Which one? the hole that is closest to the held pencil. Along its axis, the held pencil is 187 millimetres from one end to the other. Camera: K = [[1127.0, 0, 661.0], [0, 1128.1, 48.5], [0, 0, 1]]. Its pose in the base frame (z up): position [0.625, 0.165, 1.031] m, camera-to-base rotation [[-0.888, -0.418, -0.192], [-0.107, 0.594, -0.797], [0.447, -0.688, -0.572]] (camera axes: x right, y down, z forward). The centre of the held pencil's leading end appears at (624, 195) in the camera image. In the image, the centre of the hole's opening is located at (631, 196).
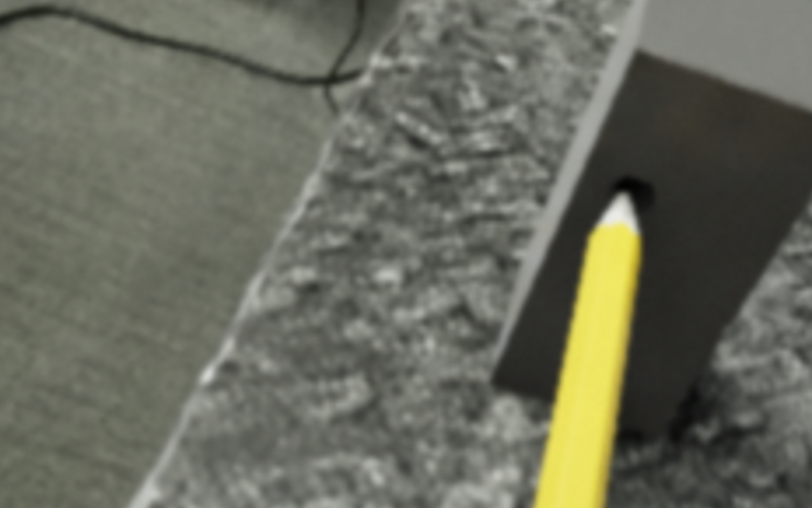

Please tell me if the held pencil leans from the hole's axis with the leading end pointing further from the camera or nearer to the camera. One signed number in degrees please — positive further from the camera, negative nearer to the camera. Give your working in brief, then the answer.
If it were straight, the held pencil would be seen about 45° from end-on
It's seen about 39° from end-on
Its tail end leans 45 - 39 = 6° nearer to the camera, so its leading end points further from the camera
Answer: 6
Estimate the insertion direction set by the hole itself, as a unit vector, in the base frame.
[0.00, -1.00, 0.00]
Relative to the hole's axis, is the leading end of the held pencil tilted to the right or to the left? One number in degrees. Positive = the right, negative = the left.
-1
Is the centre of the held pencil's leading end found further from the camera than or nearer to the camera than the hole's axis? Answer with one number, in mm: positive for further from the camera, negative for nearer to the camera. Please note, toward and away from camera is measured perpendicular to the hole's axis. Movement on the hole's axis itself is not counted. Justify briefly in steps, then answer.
Leading end at (624, 195), hole at (631, 196)
Gap along the axis ≈ 4.8 mm
Pushed straight in, it lands at (628, 173)
Its miss has a component of 21.1 px nearer to the camera
Scale that way ≈ 4.6 px/mm
Offset = 21.1 / 4.6 = 4.6 mm
Answer: -4.6
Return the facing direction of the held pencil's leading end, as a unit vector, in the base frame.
[-0.02, -1.00, -0.09]
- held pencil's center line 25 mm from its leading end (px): (603, 313)
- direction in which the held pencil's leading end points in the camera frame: [0.08, -0.52, 0.85]
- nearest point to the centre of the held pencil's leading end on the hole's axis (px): (627, 217)
